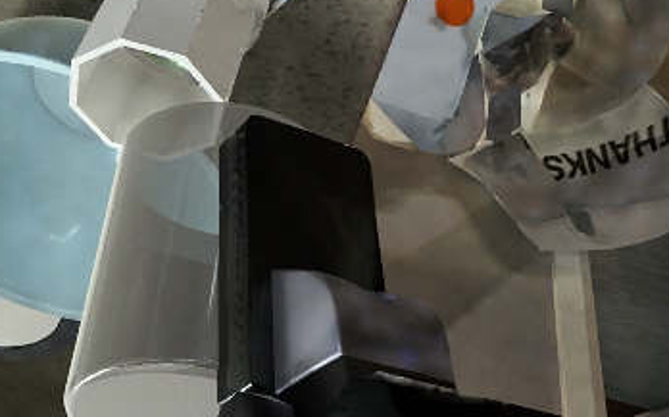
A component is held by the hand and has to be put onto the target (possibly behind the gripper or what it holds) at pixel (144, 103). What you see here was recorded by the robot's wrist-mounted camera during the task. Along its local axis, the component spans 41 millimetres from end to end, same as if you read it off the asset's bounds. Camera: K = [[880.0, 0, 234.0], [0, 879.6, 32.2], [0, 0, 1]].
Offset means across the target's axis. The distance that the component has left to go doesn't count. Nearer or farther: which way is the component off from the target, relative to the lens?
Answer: Nearer
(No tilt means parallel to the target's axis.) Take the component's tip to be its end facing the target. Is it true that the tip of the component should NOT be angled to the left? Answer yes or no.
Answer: yes
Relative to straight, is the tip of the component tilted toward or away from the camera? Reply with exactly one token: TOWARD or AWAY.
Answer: TOWARD
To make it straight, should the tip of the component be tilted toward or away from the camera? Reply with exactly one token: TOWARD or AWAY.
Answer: AWAY
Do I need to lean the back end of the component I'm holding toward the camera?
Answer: Yes.
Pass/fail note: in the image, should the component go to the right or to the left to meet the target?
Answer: To the left
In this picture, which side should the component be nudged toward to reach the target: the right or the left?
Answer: It should be nudged toward the left.
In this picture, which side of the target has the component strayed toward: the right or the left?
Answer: It has strayed toward the right.
